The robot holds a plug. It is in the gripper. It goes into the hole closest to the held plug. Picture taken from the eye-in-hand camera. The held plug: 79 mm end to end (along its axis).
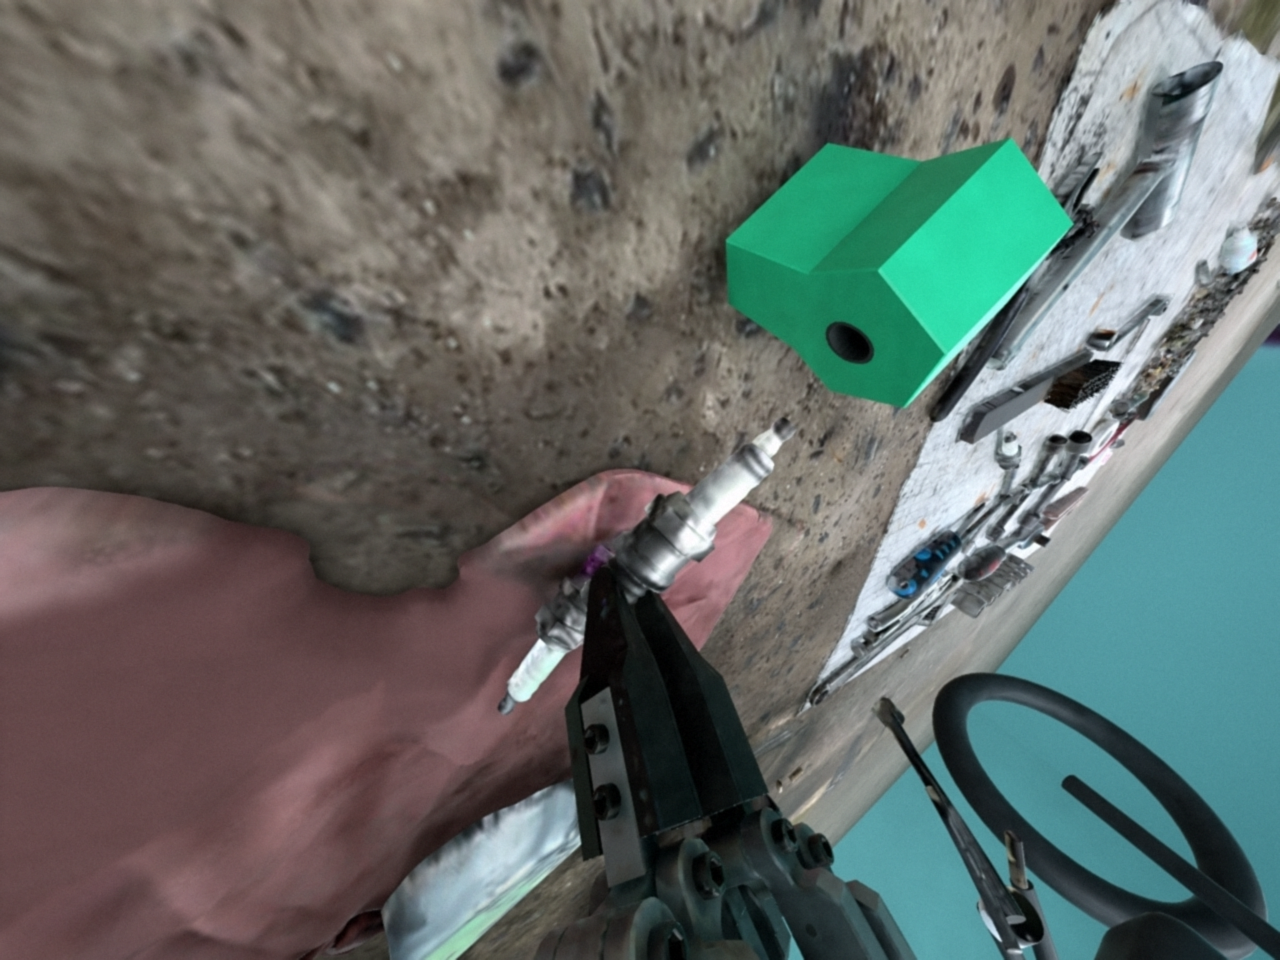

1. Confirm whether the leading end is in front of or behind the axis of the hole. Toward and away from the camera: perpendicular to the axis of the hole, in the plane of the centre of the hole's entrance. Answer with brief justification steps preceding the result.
Leading end at (788, 423), hole at (848, 343)
Gap along the axis ≈ 33.4 mm
Pushed straight in, it lands at (870, 341)
Its miss has a component of 15.4 px toward the viewer
Scale that way ≈ 2.48 px/mm
Offset = 15.4 / 2.48 = 6.2 mm
Answer: In front

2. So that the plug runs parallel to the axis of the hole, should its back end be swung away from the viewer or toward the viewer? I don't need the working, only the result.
Toward

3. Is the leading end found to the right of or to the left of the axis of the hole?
Right
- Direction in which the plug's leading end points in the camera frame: [0.69, -0.71, -0.12]
